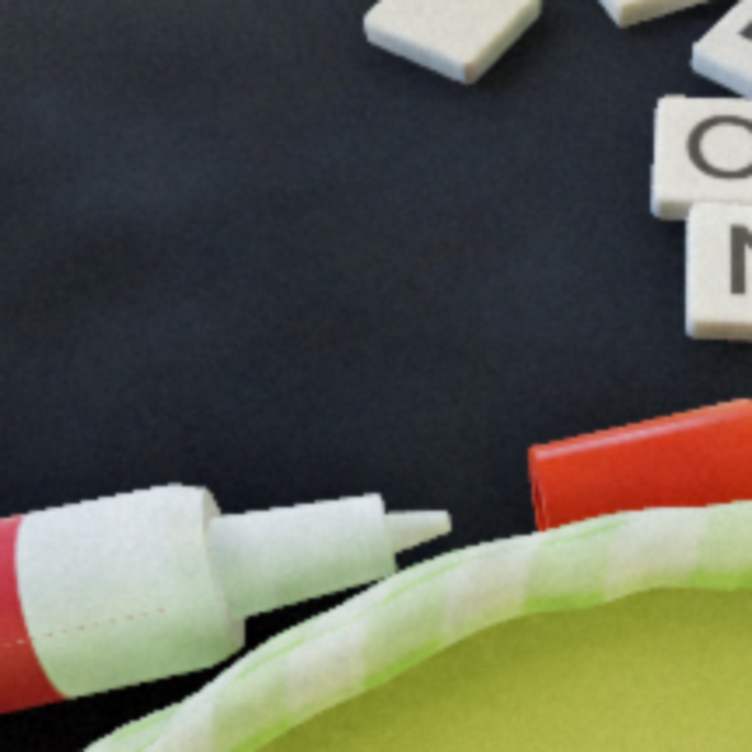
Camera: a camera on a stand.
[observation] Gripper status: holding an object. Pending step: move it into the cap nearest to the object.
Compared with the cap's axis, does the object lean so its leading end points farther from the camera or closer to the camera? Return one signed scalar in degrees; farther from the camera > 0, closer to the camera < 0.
+4
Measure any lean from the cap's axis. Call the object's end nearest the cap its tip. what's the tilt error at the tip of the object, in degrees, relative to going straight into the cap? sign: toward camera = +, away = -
-4°
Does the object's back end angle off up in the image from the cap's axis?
No
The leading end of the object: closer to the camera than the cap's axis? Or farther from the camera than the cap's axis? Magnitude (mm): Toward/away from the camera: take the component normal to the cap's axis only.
Hard to tell from this view: somewhere between 10.0 mm closer and 10.0 mm farther. A closer look or another angle would help.
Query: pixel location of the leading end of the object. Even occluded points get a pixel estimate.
[449, 520]
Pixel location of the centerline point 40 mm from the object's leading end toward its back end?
[34, 609]
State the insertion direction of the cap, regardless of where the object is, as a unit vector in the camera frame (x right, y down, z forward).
[0.98, -0.17, 0.06]
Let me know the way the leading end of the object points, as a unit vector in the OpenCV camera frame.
[0.97, -0.21, 0.13]
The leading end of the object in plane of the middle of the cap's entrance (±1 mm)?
No
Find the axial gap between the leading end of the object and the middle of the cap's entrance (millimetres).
9.0 mm
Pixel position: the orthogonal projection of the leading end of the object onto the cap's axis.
[453, 543]
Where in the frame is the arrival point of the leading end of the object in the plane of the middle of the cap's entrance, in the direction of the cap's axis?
[538, 505]
